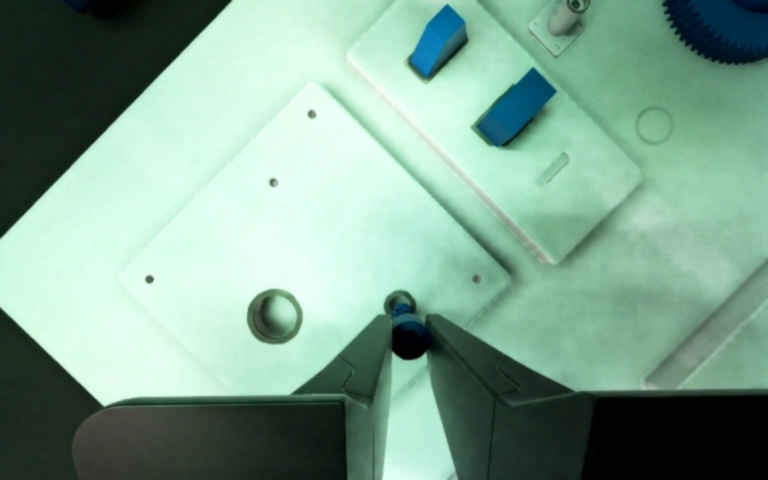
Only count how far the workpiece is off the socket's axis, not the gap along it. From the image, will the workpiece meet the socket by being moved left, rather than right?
Yes
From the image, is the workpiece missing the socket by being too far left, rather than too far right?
No
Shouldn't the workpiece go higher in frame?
Yes
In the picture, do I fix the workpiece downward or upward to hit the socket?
Fix it upward in the picture.
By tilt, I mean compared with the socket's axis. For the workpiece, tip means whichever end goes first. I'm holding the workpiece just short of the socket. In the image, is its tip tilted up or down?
Up
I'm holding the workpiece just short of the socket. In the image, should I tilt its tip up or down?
Down
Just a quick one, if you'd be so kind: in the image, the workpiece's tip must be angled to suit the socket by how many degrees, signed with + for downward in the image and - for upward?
+4°
